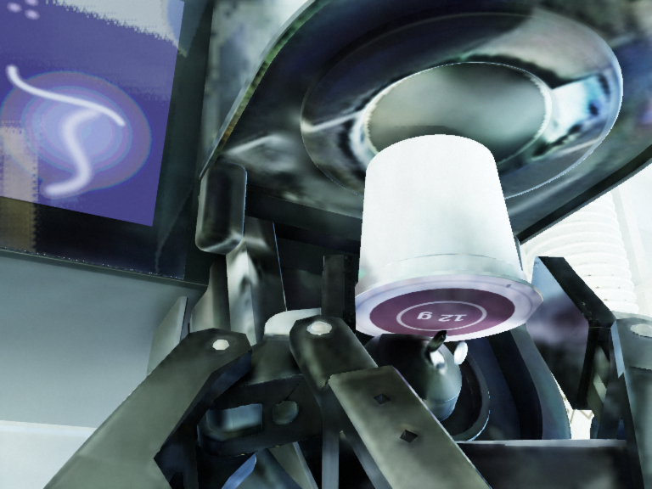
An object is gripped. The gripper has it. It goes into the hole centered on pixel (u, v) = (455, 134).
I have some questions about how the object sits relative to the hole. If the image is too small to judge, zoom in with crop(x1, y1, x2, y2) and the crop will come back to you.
crop(220, 0, 620, 400)
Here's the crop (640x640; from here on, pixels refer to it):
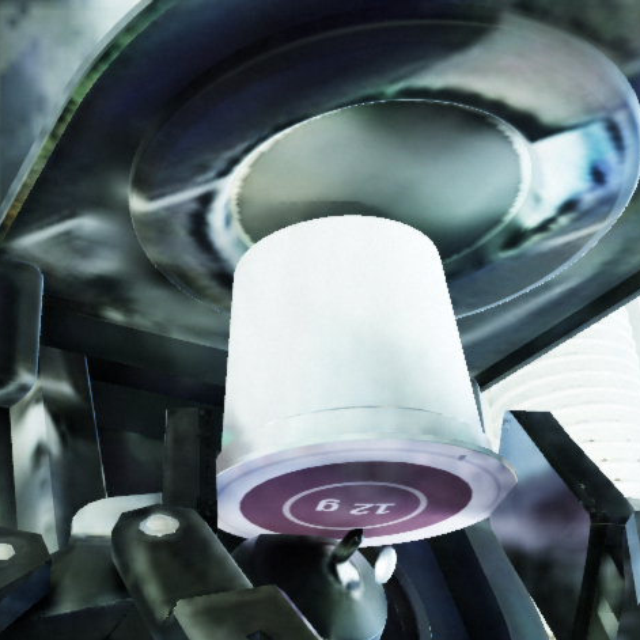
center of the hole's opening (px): (377, 215)
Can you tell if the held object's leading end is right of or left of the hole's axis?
left
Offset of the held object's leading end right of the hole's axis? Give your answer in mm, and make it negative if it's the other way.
-8.2
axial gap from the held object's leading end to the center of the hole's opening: 2.7 mm
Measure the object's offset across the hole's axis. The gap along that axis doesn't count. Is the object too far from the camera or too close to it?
Too far from the camera, by 11.8 mm.
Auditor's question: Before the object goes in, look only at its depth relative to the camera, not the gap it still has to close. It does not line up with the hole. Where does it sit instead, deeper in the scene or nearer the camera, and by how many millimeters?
Deeper in the scene, 11.8 mm
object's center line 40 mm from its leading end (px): (352, 479)
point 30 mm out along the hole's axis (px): (395, 370)
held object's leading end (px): (335, 272)
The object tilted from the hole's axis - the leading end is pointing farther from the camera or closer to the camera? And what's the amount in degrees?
closer, 1°
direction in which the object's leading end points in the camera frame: [0.00, -0.90, 0.44]
